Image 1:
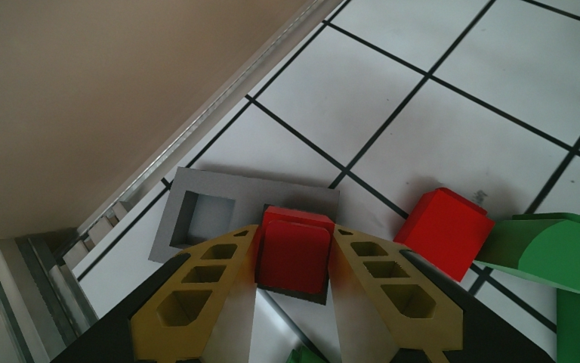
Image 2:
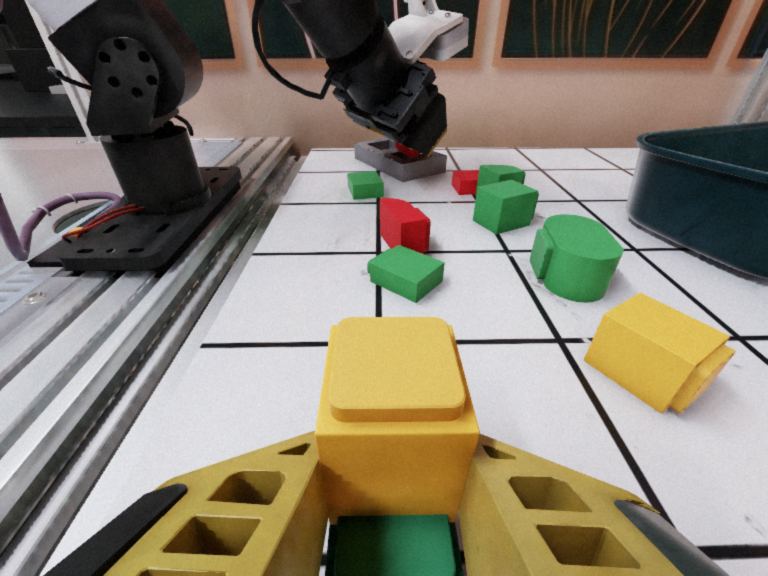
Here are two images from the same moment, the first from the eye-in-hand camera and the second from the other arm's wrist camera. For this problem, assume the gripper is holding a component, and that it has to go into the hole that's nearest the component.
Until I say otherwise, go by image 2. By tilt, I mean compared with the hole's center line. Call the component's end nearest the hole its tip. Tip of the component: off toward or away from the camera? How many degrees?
Away, 15.6°

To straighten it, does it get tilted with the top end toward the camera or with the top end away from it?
Top away

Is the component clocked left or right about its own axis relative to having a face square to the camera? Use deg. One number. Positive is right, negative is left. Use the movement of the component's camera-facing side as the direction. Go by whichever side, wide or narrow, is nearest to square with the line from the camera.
35.2

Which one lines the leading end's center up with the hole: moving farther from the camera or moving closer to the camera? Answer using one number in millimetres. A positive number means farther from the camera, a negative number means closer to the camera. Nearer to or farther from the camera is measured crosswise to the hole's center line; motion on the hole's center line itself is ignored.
2

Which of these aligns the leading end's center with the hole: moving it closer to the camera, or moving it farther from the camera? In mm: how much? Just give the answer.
Farther, 2 mm
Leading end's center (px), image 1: (292, 239)
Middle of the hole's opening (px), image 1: (287, 239)
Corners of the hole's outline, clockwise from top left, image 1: (264, 203), (323, 213), (314, 280), (251, 265)
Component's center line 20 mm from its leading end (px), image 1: (294, 254)
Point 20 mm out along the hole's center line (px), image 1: (281, 242)
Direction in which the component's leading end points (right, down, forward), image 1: [-0.01, 0.00, 1.00]
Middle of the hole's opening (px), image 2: (410, 154)
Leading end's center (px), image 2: (414, 148)
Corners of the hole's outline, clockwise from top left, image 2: (389, 153), (414, 149), (432, 155), (407, 160)
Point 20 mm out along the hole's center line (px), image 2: (411, 136)
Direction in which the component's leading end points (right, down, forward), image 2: [0.08, 0.63, 0.77]
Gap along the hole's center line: 8 mm
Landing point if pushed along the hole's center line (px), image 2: (413, 155)
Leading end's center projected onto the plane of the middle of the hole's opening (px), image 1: (294, 238)

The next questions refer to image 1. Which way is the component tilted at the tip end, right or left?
Left

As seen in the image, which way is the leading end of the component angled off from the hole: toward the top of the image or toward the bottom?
top

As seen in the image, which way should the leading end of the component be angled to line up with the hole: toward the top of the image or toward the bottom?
bottom
